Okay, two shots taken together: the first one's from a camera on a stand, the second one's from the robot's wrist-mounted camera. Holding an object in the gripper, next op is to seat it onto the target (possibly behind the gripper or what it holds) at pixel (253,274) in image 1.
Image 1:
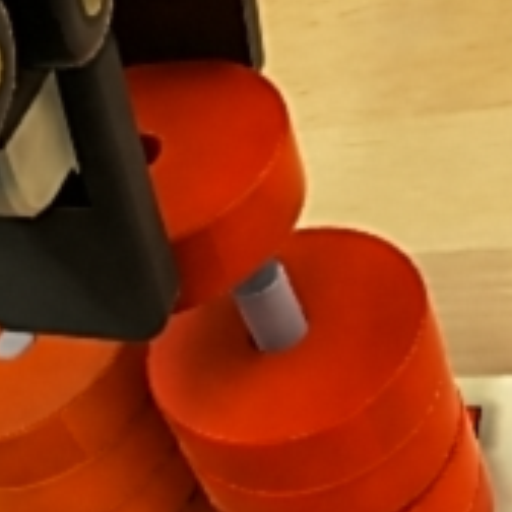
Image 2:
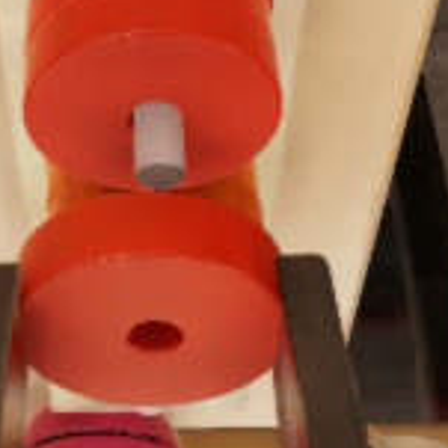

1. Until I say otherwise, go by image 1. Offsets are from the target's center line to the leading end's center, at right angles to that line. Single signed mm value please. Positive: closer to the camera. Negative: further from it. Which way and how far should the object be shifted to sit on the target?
6.9

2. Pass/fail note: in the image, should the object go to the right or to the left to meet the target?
To the right

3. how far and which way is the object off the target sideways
7.3 mm left

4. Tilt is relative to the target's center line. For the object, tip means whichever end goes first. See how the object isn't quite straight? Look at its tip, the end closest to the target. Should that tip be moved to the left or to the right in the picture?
Right

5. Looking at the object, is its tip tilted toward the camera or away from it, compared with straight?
away

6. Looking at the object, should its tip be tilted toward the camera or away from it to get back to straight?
toward

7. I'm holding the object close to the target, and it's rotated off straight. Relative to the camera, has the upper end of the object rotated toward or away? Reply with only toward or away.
toward
